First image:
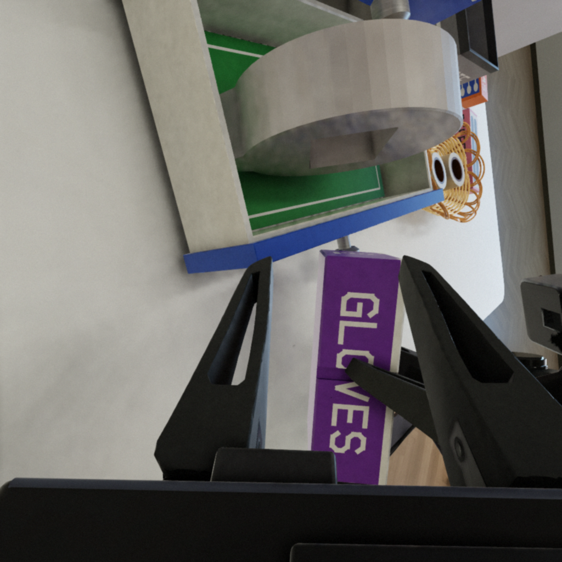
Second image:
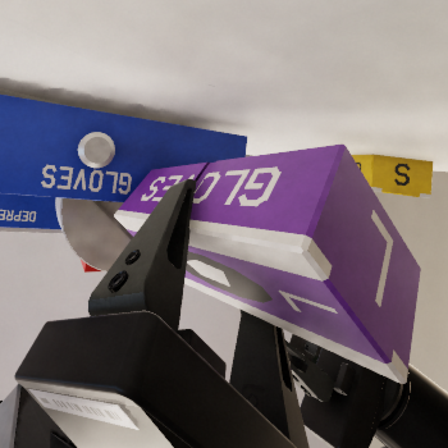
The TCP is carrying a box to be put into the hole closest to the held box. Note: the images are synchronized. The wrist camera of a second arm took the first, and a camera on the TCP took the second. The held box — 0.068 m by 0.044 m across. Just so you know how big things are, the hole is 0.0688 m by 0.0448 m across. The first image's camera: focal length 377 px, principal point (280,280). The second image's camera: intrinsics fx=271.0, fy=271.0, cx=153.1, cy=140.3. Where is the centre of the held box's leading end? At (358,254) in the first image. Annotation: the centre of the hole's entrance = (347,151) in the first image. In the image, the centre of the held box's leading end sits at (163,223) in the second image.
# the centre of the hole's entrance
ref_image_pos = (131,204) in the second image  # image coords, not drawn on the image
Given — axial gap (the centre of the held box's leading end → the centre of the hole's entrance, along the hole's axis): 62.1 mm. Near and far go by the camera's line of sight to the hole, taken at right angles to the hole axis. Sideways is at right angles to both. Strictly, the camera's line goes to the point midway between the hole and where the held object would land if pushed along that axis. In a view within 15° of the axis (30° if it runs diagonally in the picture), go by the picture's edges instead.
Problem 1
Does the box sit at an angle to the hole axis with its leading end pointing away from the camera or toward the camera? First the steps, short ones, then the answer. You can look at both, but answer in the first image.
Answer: If it were straight, the box would be seen about 91° from end-on
It's seen about 93° from end-on
Its rear end leans 93 - 91 = 2° away from the camera, so its leading end points toward the camera
=> Toward
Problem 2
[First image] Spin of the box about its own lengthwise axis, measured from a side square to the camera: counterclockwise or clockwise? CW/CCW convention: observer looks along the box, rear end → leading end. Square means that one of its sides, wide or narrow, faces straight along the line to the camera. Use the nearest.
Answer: Clockwise
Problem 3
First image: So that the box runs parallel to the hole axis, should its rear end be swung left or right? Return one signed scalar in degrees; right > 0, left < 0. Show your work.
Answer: Leading end at (358,254)
50 mm back along its center line: (351,333)
If it were straight, that would be at (367,334)
The difference has a component of 15.6 px left
At about 1.64 px/mm, that's 15.6 / 1.64 = 9.5 mm
Its rear end leans asin(9.5 / 50) = 11° that way, so its leading end points right
=> 11
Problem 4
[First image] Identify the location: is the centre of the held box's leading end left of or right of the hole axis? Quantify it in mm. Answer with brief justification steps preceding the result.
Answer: Leading end at (358,254), hole at (347,151)
Gap along the axis ≈ 62.1 mm
Pushed straight in, it lands at (346,150)
Its miss has a component of 0.2 px left
Scale that way ≈ 1.71 px/mm
Offset = 0.2 / 1.71 = 0.1 mm
=> 0.1 mm left
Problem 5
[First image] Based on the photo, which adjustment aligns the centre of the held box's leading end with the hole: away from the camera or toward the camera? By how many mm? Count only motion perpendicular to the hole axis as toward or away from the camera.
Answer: 1.1 mm away
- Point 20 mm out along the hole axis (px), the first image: (350,184)
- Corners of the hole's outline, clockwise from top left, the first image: (310,139), (399,126), (374,159), (309,168)
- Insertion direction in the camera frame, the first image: [-0.12, -0.99, -0.07]
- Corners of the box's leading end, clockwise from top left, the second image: (151,168), (205,230), (174,279), (112,215)
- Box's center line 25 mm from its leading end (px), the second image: (184,227)
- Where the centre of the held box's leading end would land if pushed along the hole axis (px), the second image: (132,205)
